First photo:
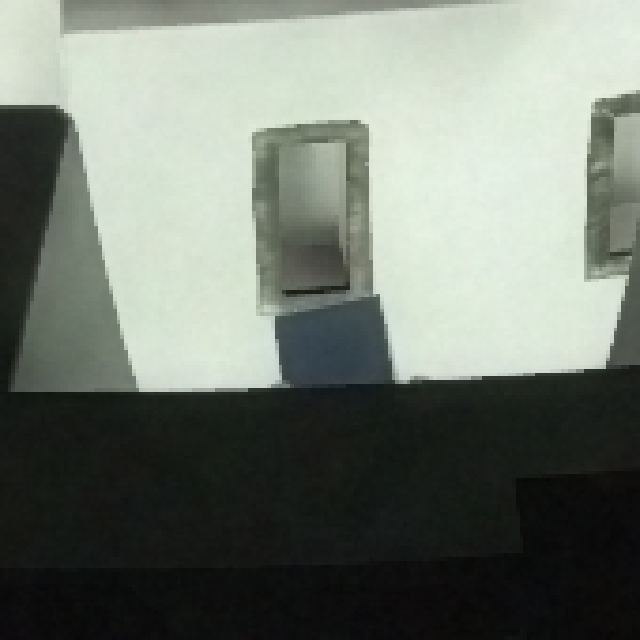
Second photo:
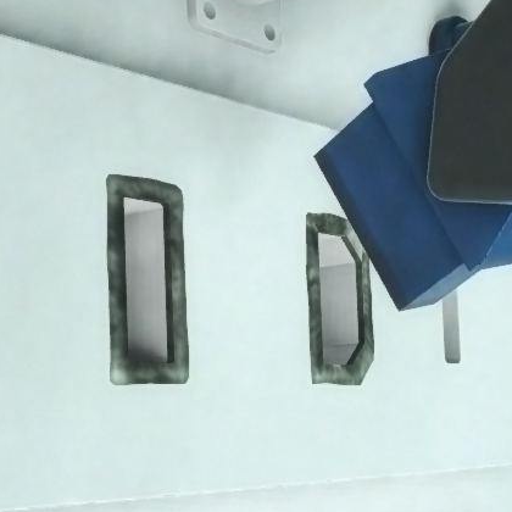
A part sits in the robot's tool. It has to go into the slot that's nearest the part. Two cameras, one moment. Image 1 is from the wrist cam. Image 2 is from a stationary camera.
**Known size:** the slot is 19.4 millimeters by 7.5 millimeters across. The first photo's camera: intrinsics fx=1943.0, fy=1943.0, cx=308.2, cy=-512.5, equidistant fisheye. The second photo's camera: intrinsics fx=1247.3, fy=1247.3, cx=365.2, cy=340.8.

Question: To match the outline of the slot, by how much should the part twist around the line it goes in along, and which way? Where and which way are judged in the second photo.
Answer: Clockwise, 9.6°.
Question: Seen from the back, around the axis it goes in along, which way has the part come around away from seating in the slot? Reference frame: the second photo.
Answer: Counterclockwise
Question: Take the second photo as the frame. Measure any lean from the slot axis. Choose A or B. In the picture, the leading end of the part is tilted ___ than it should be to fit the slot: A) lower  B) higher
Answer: A
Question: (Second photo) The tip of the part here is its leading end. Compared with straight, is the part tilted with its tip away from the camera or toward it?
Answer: It's tilted with its tip away from the camera.
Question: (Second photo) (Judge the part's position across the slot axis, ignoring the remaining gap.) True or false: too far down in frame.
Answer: False
